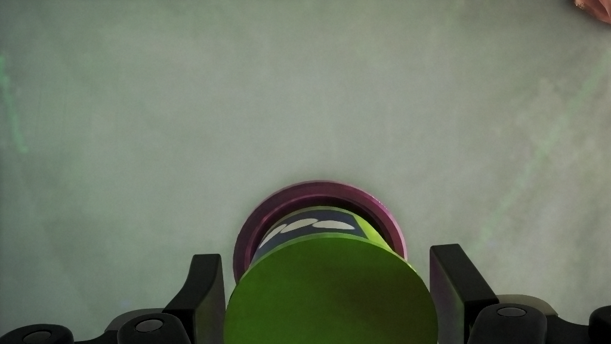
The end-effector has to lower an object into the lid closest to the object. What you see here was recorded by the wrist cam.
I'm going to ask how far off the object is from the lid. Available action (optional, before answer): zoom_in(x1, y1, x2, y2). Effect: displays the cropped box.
zoom_in(220, 34, 530, 344)
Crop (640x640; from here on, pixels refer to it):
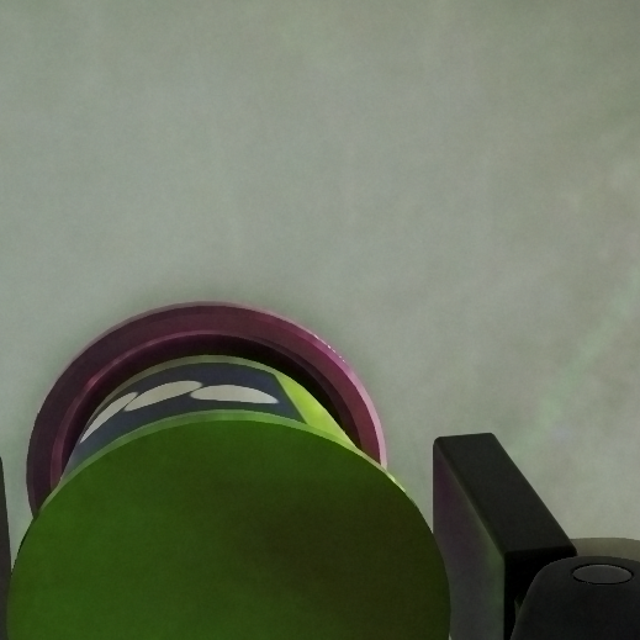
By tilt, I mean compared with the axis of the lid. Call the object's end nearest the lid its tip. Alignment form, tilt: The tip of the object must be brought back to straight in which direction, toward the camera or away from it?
The tip must be brought back 3.3° away from the camera.
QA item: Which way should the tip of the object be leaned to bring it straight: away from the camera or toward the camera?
The tip should be leaned 3.3° away from the camera.
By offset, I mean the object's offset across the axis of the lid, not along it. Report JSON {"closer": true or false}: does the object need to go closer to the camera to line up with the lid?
{"closer": false}
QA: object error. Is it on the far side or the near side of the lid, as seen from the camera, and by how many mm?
Near side, 0.7 mm
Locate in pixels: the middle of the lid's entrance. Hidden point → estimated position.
x=206, y=475
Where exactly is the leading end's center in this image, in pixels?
x=208, y=475
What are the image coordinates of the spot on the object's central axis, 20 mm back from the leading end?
x=209, y=530
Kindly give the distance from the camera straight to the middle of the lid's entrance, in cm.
20.1 cm
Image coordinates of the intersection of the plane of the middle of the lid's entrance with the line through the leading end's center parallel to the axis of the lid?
x=207, y=469
